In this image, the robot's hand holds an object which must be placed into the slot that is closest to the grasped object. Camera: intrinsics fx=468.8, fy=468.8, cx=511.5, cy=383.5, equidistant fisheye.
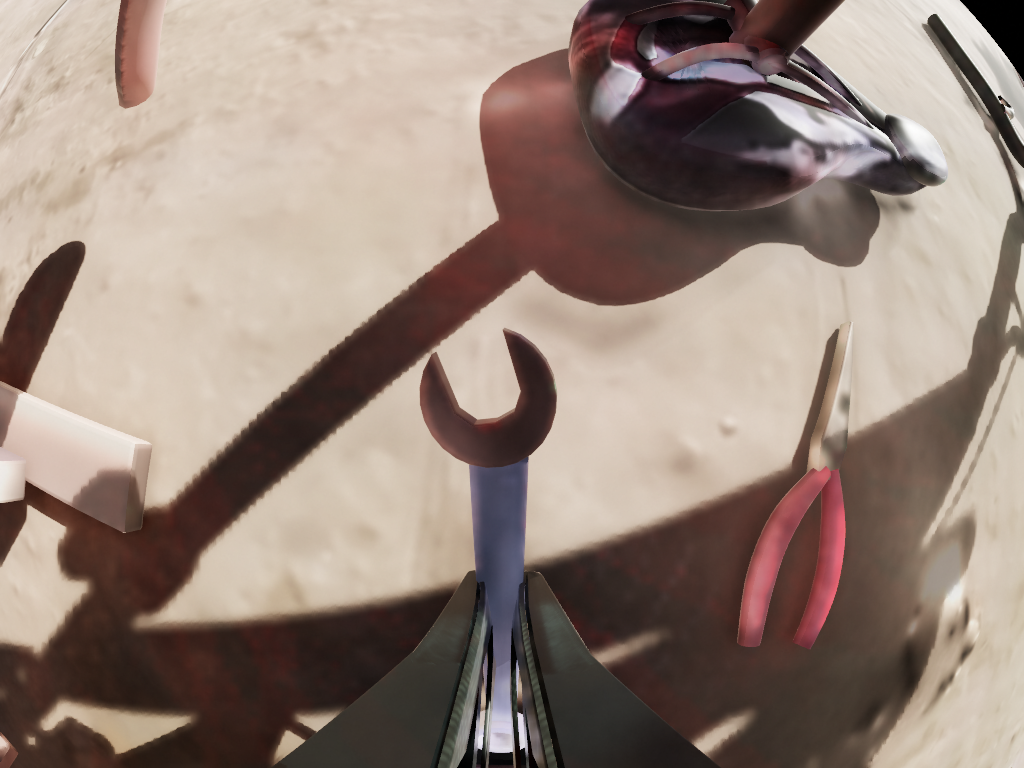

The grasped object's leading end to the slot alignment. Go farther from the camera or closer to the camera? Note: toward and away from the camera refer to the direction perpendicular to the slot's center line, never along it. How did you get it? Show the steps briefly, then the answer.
Leading end at [500, 744], slot at [499, 753]
Gap along the axis ≈ 3.4 mm
Pushed straight in, it lands at [499, 748]
Its miss has a component of 4.9 px farther from the camera
Scale that way ≈ 2.68 px/mm
Offset = 4.9 / 2.68 = 1.8 mm
Answer: Closer
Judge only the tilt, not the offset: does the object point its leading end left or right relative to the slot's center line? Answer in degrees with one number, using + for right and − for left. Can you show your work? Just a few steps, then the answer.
Leading end at [500, 744]
50 mm back along its center line: [497, 653]
If it were straight, that would be at [523, 656]
The difference has a component of 25.5 px left
At about 4.36 px/mm, that's 25.5 / 4.36 = 5.8 mm
Its rear end leans asin(5.8 / 50) = 7° that way, so its leading end points right
Answer: 7
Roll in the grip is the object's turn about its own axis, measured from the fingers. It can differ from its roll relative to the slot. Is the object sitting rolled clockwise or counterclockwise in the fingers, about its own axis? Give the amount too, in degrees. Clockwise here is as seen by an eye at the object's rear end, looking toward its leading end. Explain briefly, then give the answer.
Across its leading end, its midline runs from [484, 743] to [516, 744]
Square in the fingers, that would run from [484, 744] to [516, 744]
So it's rolled about 1° clockwise
Answer: 1° clockwise
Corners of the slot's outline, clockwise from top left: [468, 740], [529, 742], [531, 765], [467, 764]
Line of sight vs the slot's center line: 25°
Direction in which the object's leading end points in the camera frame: [0.00, 0.94, 0.34]
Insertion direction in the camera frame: [-0.12, 0.93, 0.35]
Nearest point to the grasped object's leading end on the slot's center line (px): [500, 749]
